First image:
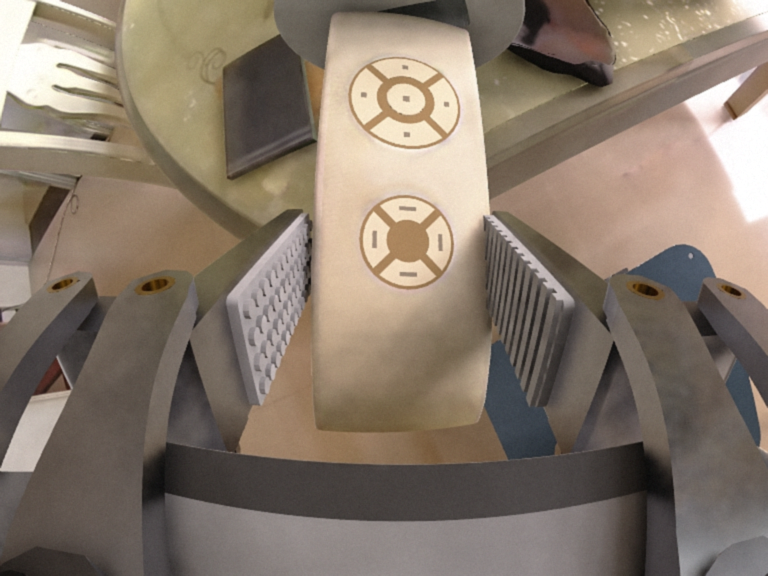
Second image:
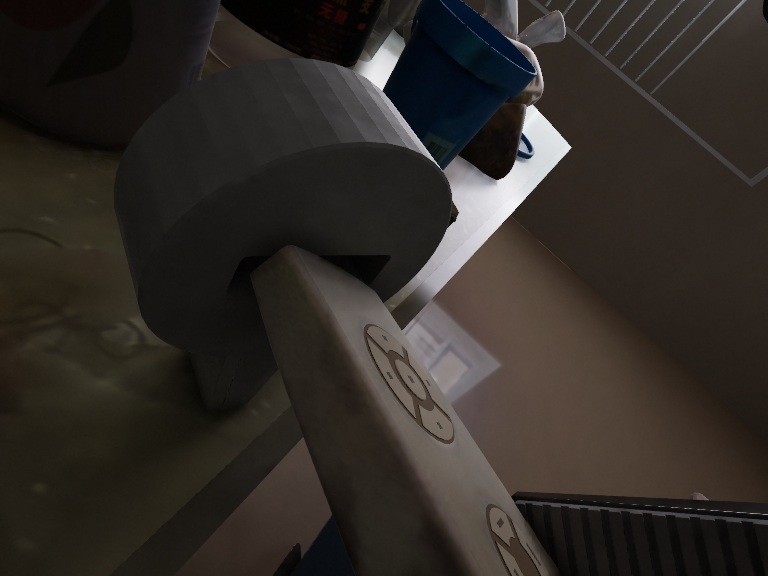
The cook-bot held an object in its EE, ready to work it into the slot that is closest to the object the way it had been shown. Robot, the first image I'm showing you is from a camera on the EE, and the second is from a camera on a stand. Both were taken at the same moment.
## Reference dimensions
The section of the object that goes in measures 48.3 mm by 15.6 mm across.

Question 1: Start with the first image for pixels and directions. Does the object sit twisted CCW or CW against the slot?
It sits twisted 28° CW.

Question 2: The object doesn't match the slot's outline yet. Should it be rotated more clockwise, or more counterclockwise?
It should be rotated more counterclockwise.

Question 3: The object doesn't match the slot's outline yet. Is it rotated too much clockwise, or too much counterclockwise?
It's rotated too much clockwise.

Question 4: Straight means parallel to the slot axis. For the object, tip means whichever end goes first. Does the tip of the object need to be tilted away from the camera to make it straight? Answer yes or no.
no

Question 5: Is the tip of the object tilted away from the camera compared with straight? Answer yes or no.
yes

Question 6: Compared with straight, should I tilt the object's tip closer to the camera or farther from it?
Closer to the camera.

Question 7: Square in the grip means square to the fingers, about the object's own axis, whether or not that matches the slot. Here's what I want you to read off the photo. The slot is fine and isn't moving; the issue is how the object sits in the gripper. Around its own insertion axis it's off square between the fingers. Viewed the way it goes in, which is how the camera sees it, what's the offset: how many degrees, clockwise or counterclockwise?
10 degrees clockwise

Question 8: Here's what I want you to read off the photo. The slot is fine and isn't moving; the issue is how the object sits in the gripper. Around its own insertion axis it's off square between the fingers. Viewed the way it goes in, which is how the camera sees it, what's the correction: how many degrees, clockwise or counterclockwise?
10 degrees counterclockwise
